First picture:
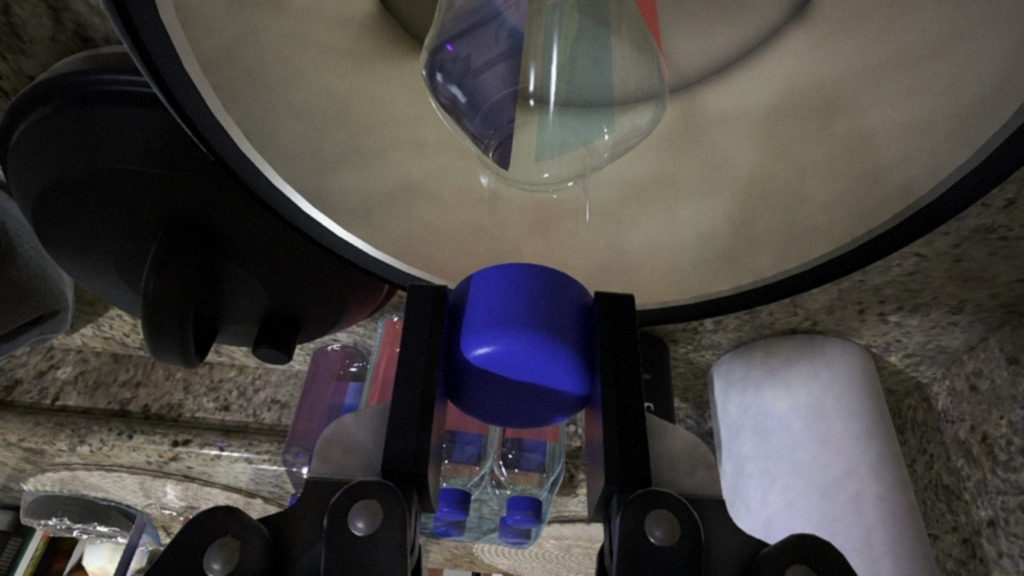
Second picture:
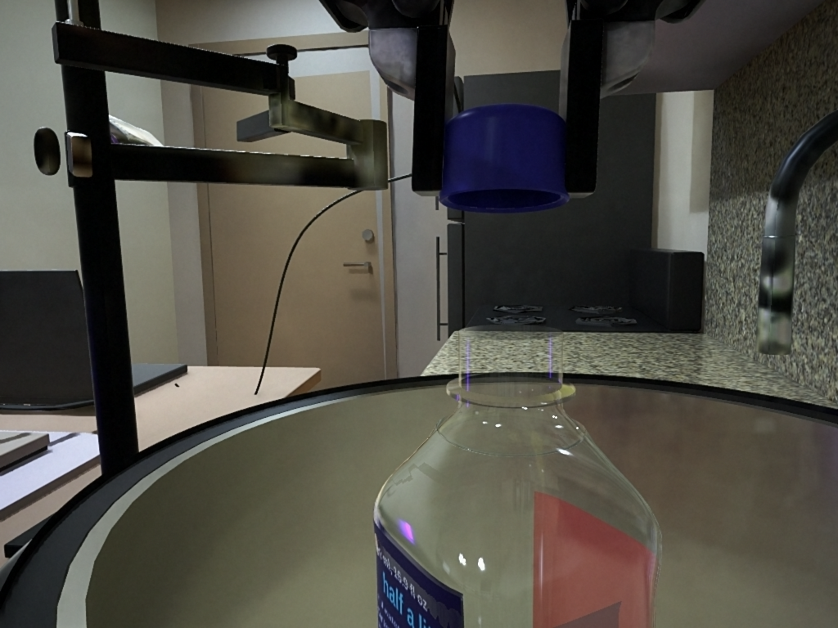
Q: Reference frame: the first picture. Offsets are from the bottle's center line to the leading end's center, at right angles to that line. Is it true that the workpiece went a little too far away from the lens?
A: No

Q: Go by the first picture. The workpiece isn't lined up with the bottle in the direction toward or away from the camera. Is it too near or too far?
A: Too near

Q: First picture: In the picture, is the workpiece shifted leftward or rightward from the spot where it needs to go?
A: It's shifted leftward.

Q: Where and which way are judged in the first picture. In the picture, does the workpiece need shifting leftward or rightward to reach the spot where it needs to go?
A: It needs shifting rightward.

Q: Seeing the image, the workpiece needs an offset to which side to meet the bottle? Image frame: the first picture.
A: The right

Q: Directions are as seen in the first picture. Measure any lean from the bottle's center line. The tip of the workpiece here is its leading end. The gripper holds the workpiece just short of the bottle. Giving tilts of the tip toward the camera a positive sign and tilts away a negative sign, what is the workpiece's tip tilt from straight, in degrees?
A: -8°

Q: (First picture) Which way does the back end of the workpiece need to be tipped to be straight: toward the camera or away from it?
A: The back end needs to be tipped away from the camera.
